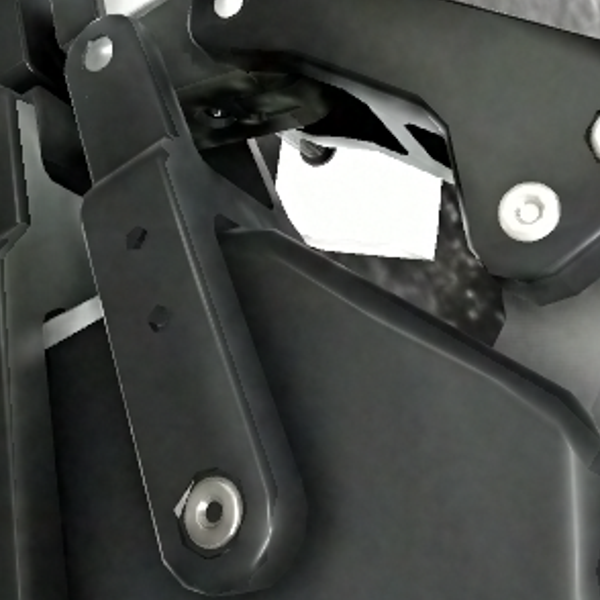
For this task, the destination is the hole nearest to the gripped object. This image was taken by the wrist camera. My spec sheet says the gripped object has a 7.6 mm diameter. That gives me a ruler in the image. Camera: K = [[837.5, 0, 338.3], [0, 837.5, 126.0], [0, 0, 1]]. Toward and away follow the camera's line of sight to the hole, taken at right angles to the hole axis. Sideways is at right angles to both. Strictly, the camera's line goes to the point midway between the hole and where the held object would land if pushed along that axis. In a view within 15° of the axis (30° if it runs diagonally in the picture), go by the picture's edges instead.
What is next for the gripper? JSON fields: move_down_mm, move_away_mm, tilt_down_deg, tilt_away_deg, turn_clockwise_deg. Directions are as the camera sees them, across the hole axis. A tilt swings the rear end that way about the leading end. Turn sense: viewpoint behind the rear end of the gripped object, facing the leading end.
{"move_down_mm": 0.0, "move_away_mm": 2.4, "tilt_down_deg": 3, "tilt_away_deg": -3, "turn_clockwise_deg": 0}
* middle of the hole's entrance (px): [318, 146]
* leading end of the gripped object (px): [314, 144]
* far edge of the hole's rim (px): [304, 138]
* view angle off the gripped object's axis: 29 degrees
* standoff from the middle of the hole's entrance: 7 mm
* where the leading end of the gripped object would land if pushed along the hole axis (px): [324, 150]
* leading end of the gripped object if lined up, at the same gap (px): [307, 140]
